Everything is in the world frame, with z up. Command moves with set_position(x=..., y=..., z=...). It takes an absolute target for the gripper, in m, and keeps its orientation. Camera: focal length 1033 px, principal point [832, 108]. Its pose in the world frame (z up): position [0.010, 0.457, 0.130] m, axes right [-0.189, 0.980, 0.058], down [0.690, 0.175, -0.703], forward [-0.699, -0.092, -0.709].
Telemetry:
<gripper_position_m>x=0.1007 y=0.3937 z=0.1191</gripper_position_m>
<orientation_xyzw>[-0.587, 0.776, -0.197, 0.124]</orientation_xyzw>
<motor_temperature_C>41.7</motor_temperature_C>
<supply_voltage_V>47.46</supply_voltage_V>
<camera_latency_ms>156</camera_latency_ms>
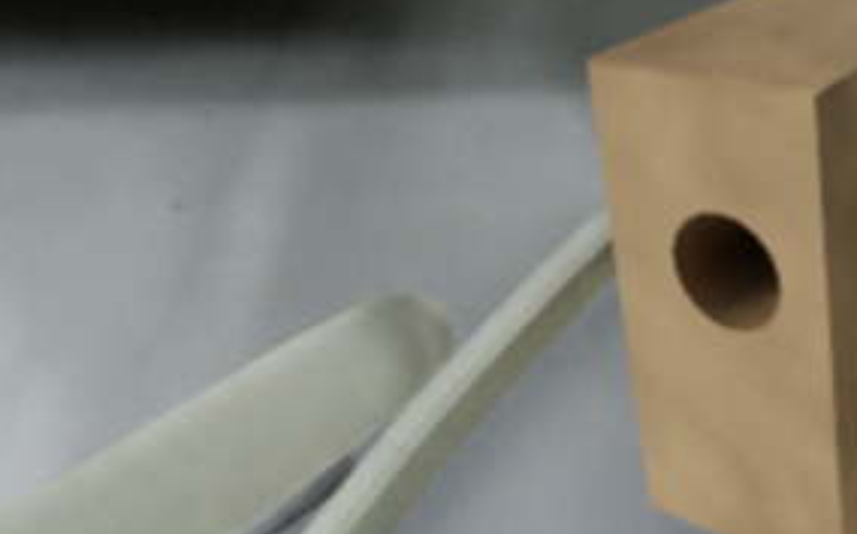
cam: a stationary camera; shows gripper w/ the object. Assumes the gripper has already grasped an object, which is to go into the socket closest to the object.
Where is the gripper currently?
x=0.1007 y=0.3937 z=0.1191
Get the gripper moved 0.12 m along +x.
set_position(x=0.2207, y=0.3937, z=0.1191)
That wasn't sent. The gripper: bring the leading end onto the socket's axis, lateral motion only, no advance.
set_position(x=0.1049, y=0.4013, z=0.1161)
